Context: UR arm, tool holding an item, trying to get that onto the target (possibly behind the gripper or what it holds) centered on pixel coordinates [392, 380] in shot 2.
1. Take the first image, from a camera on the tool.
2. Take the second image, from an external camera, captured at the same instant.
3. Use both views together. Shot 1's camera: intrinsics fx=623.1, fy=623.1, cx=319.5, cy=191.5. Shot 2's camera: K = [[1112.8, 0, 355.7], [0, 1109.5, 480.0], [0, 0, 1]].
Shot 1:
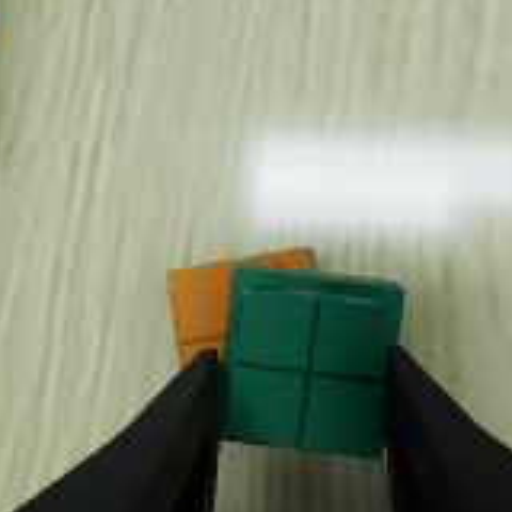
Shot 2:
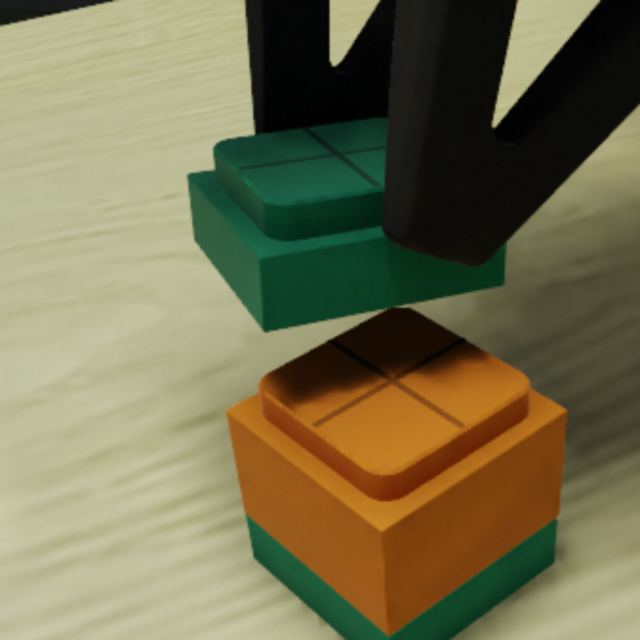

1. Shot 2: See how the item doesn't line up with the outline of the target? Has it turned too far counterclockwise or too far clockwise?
clockwise
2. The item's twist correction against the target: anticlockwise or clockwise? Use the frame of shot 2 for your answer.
The twist correction is anticlockwise.
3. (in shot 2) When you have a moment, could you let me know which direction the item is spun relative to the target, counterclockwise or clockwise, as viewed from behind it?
Clockwise
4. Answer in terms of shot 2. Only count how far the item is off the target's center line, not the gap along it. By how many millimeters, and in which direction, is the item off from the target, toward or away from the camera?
14.6 mm away from the camera
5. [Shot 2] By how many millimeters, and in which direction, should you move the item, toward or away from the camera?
14.6 mm toward the camera
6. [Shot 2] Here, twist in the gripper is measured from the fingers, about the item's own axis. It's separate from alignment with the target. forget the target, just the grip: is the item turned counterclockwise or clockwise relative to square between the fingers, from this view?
clockwise
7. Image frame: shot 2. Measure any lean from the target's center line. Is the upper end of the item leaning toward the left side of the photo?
No
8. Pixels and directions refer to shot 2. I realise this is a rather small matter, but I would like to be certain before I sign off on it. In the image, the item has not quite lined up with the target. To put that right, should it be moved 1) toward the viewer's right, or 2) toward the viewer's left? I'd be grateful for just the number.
1
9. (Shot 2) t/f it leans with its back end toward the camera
false
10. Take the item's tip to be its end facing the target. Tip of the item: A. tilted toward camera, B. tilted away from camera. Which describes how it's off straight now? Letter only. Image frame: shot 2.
A
